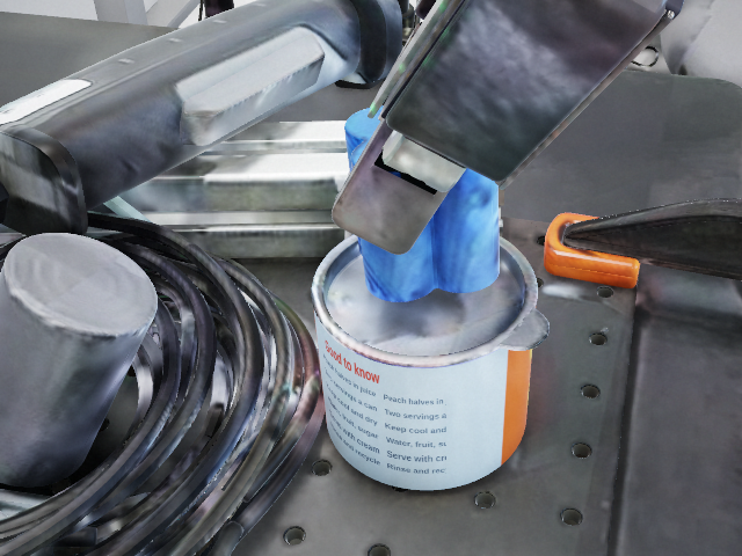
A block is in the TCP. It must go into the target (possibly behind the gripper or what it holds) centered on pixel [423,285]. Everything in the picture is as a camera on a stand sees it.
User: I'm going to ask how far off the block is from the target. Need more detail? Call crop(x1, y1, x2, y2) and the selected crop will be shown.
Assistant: crop(150, 70, 570, 490)
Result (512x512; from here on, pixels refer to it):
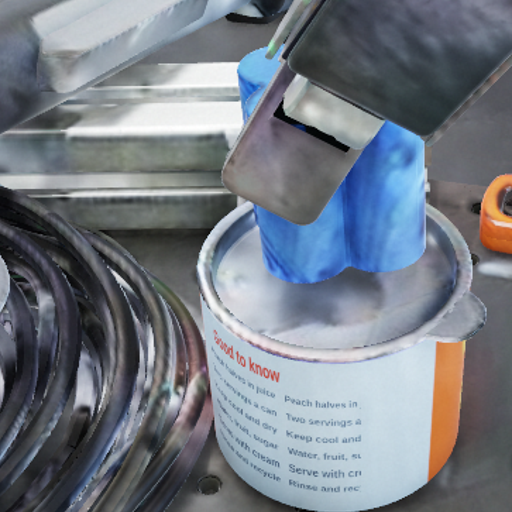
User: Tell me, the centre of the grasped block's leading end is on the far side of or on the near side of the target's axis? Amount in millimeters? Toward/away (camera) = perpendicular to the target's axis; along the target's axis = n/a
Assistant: far side, 0.3 mm
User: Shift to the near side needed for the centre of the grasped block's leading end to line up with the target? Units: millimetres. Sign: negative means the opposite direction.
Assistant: 0.3
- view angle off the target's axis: 50°
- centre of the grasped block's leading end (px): (338, 230)
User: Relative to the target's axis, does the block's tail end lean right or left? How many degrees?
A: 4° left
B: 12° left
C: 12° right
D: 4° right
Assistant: A
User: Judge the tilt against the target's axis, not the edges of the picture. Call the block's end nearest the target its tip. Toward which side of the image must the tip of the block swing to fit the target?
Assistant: Left
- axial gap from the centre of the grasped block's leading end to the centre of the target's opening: 9.5 mm
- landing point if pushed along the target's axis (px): (337, 261)
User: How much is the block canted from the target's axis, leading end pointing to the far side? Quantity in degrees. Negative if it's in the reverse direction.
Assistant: -3
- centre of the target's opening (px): (333, 262)
